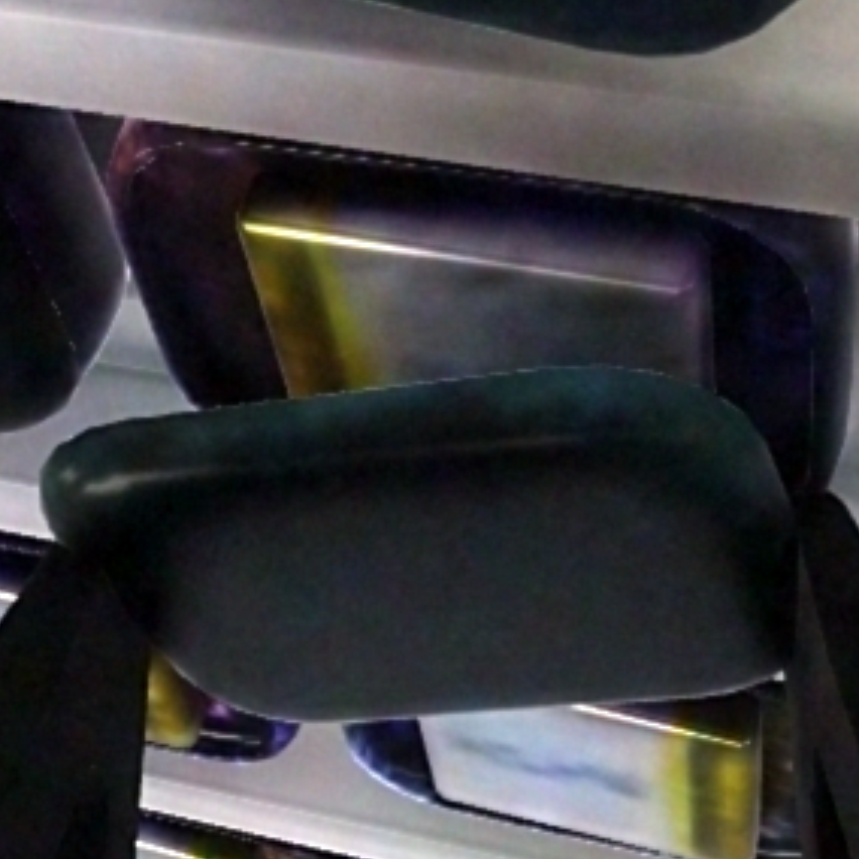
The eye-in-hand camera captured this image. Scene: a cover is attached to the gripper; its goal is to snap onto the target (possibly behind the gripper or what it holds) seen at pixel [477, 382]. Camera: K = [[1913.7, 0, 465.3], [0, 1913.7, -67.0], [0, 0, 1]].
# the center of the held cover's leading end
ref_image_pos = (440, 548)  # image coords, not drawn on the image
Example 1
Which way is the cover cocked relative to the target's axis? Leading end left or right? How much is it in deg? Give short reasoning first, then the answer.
Leading end at (440, 548)
10 mm back along its center line: (428, 701)
If it were straight, that would be at (398, 696)
The difference has a component of 29.6 px right
At about 16.48 px/mm, that's 29.6 / 16.48 = 1.8 mm
Its tail end leans asin(1.8 / 10) = 10° that way, so its leading end points left
So: left, 10°

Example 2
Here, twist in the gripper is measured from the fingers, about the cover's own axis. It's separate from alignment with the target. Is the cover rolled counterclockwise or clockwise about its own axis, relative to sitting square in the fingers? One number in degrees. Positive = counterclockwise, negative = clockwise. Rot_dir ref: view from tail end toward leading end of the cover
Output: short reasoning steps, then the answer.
Across its leading end, its midline runs from (117, 579) to (796, 513)
Square in the fingers, that would run from (88, 537) to (802, 559)
So it's rolled about 15° counterclockwise
So: 15

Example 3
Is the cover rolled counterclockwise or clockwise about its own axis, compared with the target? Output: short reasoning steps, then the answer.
Across its leading end, its midline runs from (117, 579) to (796, 513)
Matched to the target, that would run from (93, 546) to (803, 549)
So it's rolled about 12° counterclockwise
So: counterclockwise

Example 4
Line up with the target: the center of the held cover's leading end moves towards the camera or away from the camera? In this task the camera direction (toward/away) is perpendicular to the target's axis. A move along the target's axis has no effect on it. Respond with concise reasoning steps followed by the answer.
Leading end at (440, 548), target at (477, 382)
Gap along the axis ≈ 7.4 mm
Pushed straight on, it lands at (467, 449)
Its miss has a component of 66.8 px away from the camera
Scale that way ≈ 7.9 px/mm
Offset = 66.8 / 7.9 = 8.5 mm
So: towards

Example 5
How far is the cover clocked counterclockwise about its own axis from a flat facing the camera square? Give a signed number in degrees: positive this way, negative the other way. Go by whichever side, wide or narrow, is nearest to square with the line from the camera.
21

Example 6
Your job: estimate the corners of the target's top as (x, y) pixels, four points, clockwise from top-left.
(224, 223), (698, 287), (708, 527), (297, 459)

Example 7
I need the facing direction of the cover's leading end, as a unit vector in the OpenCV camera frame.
[0.06, -0.71, 0.70]

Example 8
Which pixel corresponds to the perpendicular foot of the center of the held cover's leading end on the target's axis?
(449, 483)
